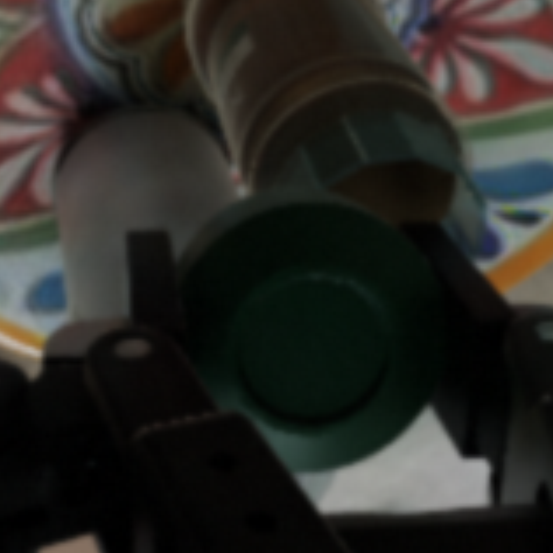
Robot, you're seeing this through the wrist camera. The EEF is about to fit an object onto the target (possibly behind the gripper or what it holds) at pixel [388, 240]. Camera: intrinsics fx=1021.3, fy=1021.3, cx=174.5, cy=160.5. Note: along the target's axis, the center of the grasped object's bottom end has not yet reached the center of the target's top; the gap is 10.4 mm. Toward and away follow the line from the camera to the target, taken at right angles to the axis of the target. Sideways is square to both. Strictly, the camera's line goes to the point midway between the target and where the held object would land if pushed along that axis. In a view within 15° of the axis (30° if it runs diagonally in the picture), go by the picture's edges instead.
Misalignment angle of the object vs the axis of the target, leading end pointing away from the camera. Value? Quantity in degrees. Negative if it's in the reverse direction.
+22

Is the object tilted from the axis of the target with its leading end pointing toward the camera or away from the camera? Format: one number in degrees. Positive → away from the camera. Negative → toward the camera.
+22

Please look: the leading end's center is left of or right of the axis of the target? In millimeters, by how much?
19 mm left

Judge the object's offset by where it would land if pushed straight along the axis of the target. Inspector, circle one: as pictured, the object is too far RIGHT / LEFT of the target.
Left
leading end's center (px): (291, 310)
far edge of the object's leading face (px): (342, 416)
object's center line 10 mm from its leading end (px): (303, 330)
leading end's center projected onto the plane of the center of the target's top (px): (278, 269)
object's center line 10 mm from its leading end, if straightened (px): (306, 353)
